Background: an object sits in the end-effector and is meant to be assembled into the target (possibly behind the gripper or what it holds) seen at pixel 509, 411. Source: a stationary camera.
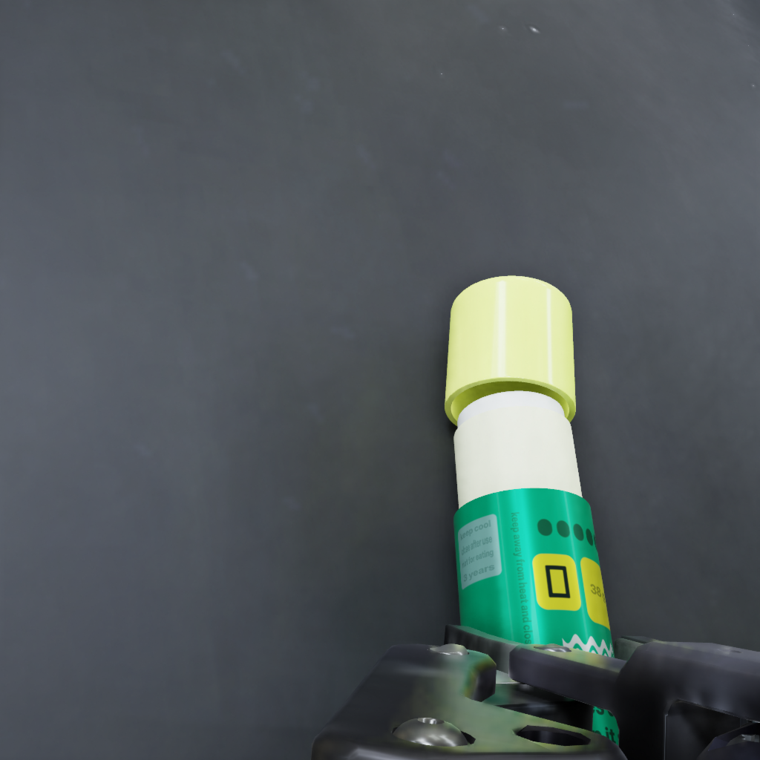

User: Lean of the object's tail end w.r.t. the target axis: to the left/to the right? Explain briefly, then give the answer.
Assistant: Leading end at (510, 416)
50 mm back along its center line: (534, 630)
If it were straight, that would be at (507, 631)
The difference has a component of 27.1 px to the right
At about 4.97 px/mm, that's 27.1 / 4.97 = 5.5 mm
Its tail end leans asin(5.5 / 50) = 6° that way, so its leading end points to the left
Final answer: right
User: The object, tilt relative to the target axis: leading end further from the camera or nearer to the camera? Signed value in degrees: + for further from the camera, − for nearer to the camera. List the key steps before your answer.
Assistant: Leading end at (510, 416)
50 mm back along its center line: (534, 630)
If it were straight, that would be at (507, 631)
The difference has a component of 0.4 px nearer to the camera
At about 1.31 px/mm, that's 0.4 / 1.31 = 0.3 mm
Its tail end leans asin(0.3 / 50) = 0° that way
Final answer: 0
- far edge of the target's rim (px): (509, 438)
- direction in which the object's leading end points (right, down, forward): [-0.02, -0.85, 0.53]
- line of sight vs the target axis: 61°
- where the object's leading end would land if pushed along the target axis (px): (510, 409)
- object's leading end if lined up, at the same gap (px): (509, 418)
